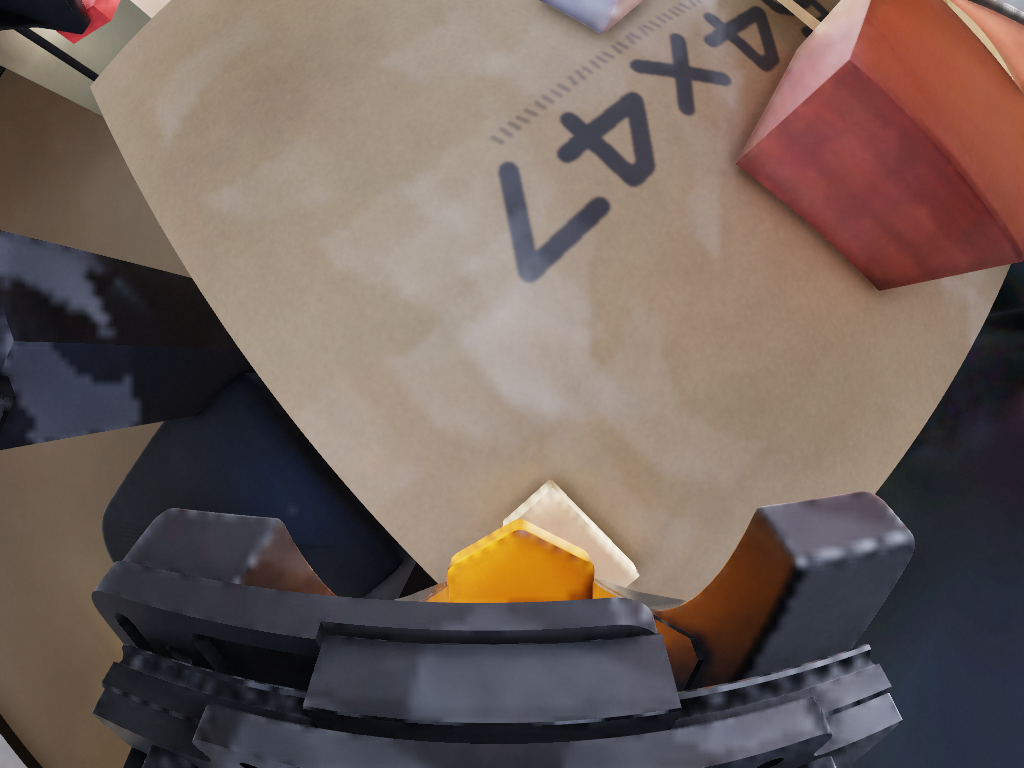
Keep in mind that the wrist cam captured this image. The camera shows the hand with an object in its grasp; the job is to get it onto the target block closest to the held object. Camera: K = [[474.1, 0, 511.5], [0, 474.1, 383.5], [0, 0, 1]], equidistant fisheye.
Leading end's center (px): [520, 590]
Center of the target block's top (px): [573, 556]
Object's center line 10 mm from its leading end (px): [521, 601]
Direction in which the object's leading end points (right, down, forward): [0.00, 0.06, 1.00]
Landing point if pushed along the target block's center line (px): [520, 553]
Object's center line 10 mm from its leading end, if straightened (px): [521, 604]
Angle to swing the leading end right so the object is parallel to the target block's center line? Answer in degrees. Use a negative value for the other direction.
+1
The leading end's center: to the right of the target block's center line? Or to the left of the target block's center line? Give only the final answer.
Left
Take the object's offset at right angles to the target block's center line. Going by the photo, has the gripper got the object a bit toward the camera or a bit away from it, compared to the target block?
A bit toward the camera, 5.1 mm.
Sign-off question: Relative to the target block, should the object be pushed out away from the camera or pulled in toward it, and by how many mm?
Out away from the camera, 5.1 mm
